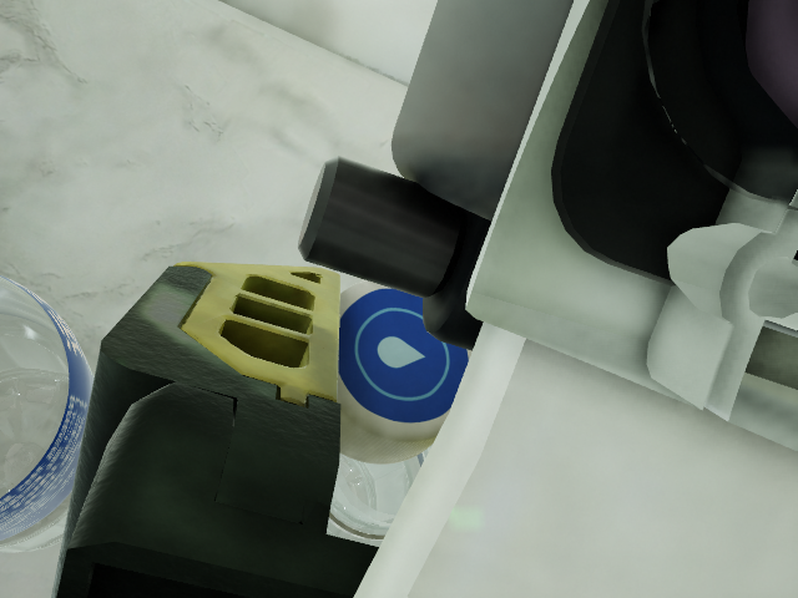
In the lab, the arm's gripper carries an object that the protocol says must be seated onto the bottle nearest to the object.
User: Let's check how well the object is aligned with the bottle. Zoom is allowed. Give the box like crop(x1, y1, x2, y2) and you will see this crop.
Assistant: crop(80, 178, 500, 598)
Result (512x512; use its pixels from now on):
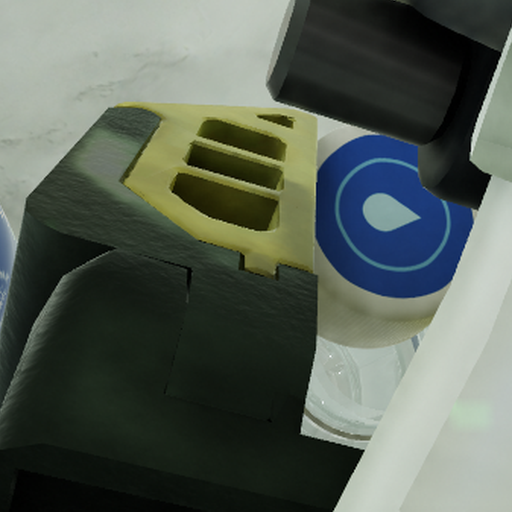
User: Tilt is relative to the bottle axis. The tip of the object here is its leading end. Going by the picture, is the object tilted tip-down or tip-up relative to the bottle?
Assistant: tip-down
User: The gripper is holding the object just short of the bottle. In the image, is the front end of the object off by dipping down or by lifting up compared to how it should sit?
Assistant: down
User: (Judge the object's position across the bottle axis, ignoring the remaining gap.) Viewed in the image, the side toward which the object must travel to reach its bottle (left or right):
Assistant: Right
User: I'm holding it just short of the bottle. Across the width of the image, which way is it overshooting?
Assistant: To the left.
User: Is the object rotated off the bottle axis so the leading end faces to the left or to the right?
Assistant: Left
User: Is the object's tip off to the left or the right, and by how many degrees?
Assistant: The left, 5°
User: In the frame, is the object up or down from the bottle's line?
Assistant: It's up from the line in the frame.
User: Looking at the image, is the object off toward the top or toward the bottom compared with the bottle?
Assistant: It's off toward the top of the image.
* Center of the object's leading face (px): [359, 249]
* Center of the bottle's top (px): [388, 334]
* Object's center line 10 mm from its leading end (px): [381, 226]
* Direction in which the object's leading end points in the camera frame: [-0.34, 0.42, 0.84]
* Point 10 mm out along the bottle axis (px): [406, 325]
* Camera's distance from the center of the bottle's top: 14.8 cm
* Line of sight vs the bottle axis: 17°
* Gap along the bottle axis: 3.6 mm
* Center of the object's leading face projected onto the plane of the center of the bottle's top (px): [354, 254]
